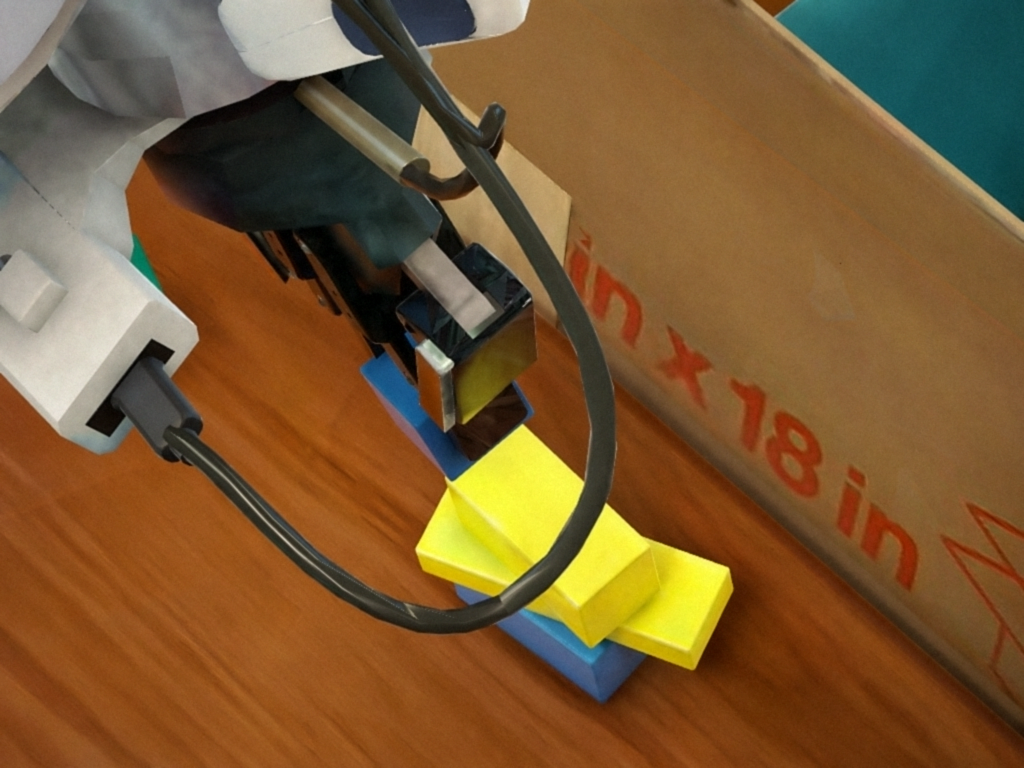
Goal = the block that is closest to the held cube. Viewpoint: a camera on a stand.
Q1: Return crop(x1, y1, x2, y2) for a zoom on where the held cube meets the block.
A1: crop(290, 290, 730, 730)
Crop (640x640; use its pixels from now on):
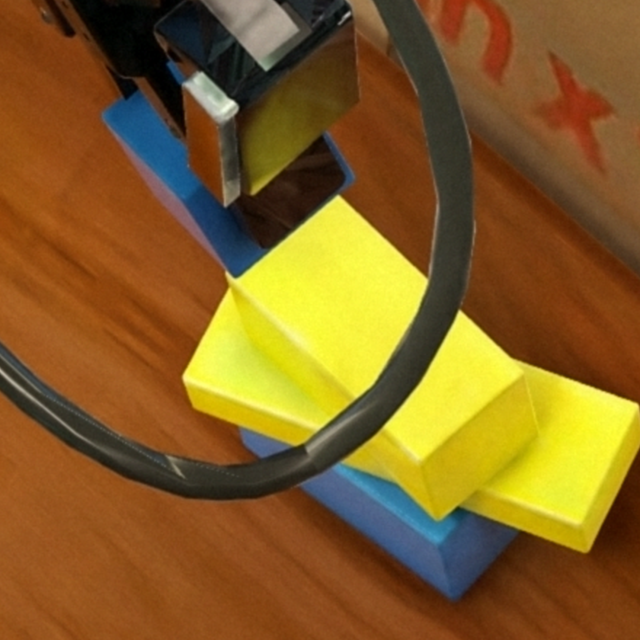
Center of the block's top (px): (373, 320)
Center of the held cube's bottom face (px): (255, 188)
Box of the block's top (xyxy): [221, 182, 526, 462]
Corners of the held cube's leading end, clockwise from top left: (153, 195), (274, 95), (358, 180), (236, 282)
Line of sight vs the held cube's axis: 39.0°
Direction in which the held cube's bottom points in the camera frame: [0.33, 0.54, 0.78]
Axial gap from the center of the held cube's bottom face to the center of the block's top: 64.6 mm
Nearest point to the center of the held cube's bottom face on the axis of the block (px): (328, 162)
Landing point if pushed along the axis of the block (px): (303, 345)
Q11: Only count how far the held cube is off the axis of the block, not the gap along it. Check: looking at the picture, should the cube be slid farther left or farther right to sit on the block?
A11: Farther right
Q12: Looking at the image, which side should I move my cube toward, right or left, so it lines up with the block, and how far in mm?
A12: Right, 14.7 mm
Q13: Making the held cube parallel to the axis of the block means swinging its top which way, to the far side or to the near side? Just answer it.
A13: Near side
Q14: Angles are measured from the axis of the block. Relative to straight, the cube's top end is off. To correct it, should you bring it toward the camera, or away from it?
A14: toward
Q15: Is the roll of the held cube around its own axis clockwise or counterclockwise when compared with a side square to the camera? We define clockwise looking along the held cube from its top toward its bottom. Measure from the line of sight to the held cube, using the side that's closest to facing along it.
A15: Counterclockwise
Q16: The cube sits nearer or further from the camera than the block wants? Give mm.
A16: Nearer, 0.9 mm.
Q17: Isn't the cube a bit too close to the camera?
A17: Yes
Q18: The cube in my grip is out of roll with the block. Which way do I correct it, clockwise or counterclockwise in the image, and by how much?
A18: Counterclockwise, by 3.9°.
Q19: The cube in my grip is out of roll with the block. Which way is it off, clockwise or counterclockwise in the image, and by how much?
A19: Clockwise, by 3.9°.
